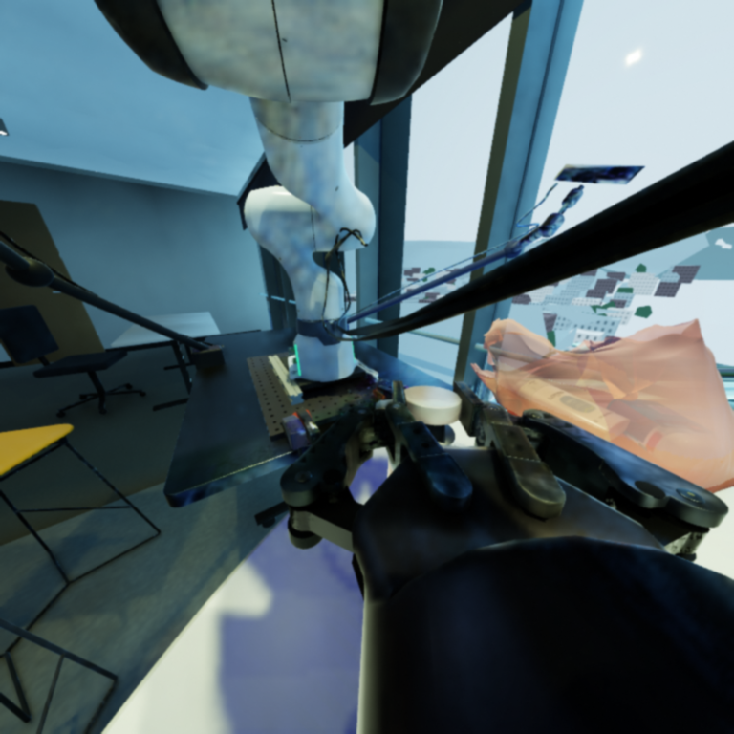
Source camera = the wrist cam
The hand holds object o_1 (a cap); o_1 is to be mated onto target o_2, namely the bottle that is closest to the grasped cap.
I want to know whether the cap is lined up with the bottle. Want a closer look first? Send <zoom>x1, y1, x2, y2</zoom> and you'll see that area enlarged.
<zoom>380, 380, 480, 480</zoom>
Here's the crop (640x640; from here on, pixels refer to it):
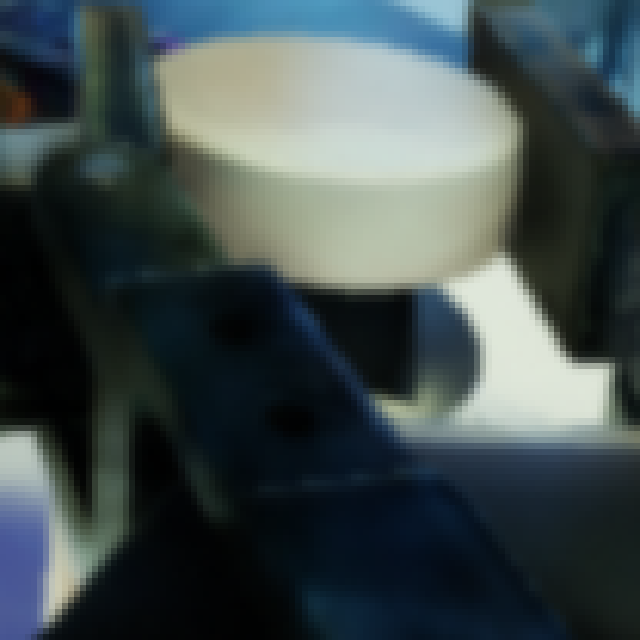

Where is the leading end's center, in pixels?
x=315, y=200

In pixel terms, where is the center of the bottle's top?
x=317, y=322

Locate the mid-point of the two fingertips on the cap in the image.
x=296, y=81

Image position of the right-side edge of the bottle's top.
x=484, y=357

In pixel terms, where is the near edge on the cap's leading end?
x=300, y=288

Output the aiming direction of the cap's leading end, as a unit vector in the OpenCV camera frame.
[0.00, 0.97, 0.25]

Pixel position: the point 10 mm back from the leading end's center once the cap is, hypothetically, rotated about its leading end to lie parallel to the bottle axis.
x=326, y=120

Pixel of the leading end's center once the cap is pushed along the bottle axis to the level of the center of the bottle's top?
x=299, y=317

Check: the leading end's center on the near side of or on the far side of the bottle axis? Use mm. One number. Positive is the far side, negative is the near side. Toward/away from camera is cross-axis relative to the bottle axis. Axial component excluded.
0.3

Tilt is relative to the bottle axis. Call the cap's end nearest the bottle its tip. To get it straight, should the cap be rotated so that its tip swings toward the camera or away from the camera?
Away from the camera

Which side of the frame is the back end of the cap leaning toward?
Left

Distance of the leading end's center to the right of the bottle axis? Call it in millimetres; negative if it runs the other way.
-2.0

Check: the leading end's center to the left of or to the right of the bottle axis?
left

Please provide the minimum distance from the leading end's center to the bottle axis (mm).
2.1
